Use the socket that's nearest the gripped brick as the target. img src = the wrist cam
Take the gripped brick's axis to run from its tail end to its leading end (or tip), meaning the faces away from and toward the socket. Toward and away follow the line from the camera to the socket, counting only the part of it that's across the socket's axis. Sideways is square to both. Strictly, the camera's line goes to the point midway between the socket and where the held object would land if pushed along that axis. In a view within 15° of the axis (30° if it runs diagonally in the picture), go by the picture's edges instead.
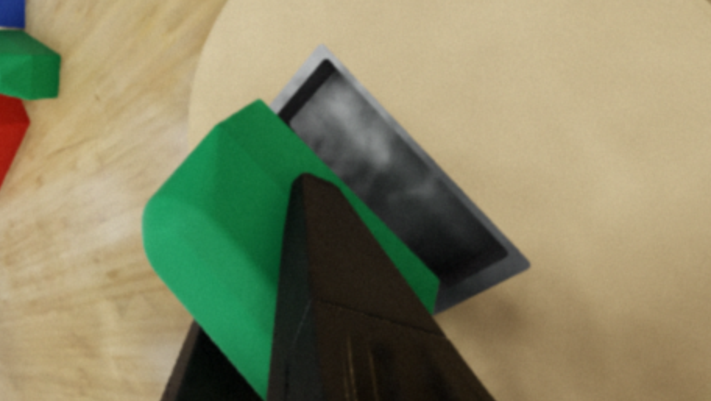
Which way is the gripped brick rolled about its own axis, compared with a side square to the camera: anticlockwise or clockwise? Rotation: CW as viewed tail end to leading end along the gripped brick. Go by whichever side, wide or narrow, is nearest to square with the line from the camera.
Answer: clockwise
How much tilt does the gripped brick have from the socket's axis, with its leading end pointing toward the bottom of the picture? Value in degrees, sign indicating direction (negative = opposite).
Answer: -13
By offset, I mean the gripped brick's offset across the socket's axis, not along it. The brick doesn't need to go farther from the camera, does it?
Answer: No, it doesn't.
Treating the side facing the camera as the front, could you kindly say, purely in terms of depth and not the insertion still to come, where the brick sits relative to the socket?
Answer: Behind it
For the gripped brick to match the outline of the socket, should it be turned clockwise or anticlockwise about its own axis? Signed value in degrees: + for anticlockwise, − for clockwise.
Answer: 2
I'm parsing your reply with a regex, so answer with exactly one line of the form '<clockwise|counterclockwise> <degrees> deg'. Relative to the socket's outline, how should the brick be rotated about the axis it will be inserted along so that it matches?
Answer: counterclockwise 2 deg
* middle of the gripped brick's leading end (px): (309, 212)
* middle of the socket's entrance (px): (364, 180)
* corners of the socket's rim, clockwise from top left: (325, 56), (511, 254), (404, 311), (263, 130)
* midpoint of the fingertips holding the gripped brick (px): (275, 218)
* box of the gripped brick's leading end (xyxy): [209, 96, 442, 318]
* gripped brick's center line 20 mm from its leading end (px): (275, 259)
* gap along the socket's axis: 10.6 mm
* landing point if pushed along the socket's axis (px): (327, 200)
